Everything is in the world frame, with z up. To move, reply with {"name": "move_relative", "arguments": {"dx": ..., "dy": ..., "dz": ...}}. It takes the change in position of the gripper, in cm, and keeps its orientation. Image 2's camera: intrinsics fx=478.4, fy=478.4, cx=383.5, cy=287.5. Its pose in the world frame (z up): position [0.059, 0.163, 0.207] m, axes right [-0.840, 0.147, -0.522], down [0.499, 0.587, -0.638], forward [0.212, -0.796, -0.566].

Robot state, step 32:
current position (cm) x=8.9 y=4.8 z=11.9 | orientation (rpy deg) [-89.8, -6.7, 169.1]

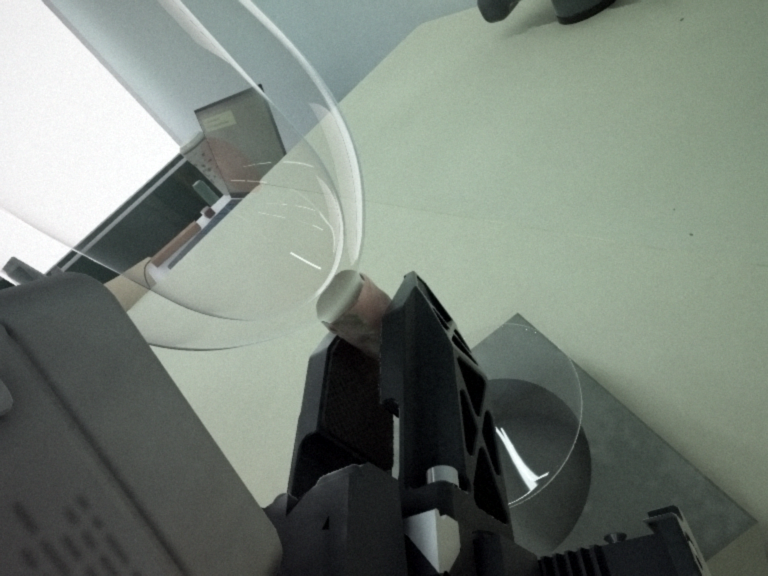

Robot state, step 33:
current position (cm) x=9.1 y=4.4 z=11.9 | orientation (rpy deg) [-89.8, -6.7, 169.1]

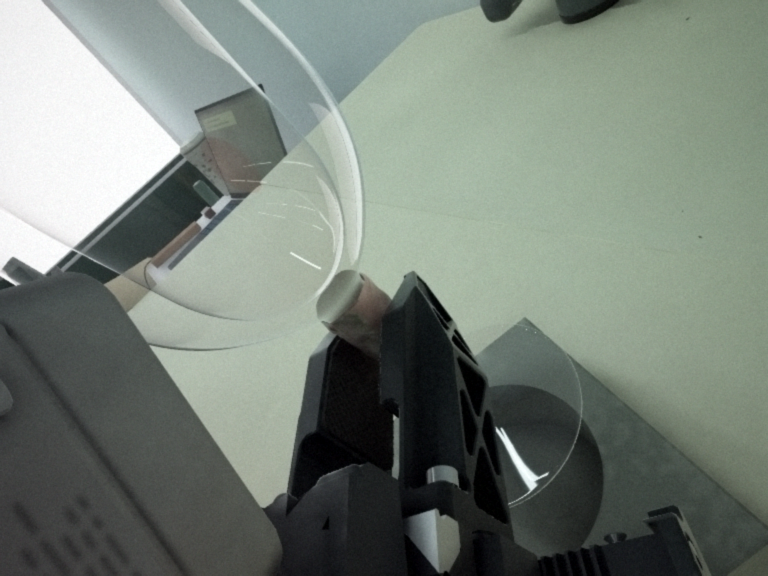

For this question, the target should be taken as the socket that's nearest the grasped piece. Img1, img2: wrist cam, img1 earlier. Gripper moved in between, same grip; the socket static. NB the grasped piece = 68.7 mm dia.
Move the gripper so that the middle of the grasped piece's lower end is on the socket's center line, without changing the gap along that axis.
{"name": "move_relative", "arguments": {"dx": 0.9, "dy": 1.3, "dz": 0.0}}

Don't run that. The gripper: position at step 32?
x=8.9 y=4.8 z=11.9

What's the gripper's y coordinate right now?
4.4

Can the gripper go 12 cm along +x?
{"name": "move_relative", "arguments": {"dx": 12.0, "dy": 0.0, "dz": 0.0}}
